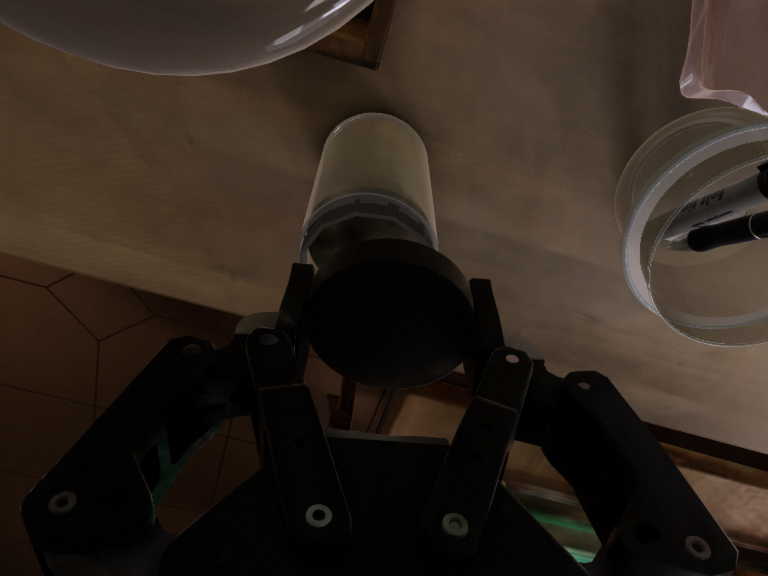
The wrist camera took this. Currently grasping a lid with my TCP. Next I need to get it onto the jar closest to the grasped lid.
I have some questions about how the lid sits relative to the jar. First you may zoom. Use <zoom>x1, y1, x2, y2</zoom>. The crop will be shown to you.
<zoom>210, 120, 550, 460</zoom>
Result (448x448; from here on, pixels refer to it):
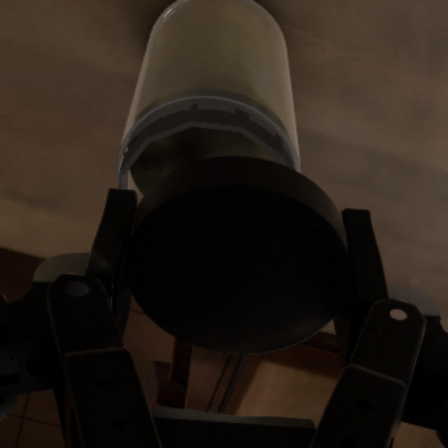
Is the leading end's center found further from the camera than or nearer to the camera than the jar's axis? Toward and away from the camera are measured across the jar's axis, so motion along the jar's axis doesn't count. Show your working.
Leading end at (238, 243), jar at (206, 203)
Gap along the axis ≈ 11.4 mm
Pushed straight on, it lands at (239, 217)
Its miss has a component of 11.9 px further from the camera
Scale that way ≈ 3.31 px/mm
Offset = 11.9 / 3.31 = 3.6 mm
Answer: further
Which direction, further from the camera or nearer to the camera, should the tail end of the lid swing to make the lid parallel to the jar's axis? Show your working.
If it were straight, the lid would be seen about 35° from end-on
It's seen about 38° from end-on
Its tail end leans 38 - 35 = 3° further from the camera, so its leading end points nearer to the camera
Answer: nearer
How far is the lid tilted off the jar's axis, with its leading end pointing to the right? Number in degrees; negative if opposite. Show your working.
Leading end at (238, 243)
10 mm back along its center line: (237, 270)
If it were straight, that would be at (237, 268)
The difference has a component of 0.2 px to the right
At about 4.3 px/mm, that's 0.2 / 4.3 = 0.0 mm
Its tail end leans asin(0.0 / 10) = 0° that way
Answer: 0
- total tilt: 3 deg
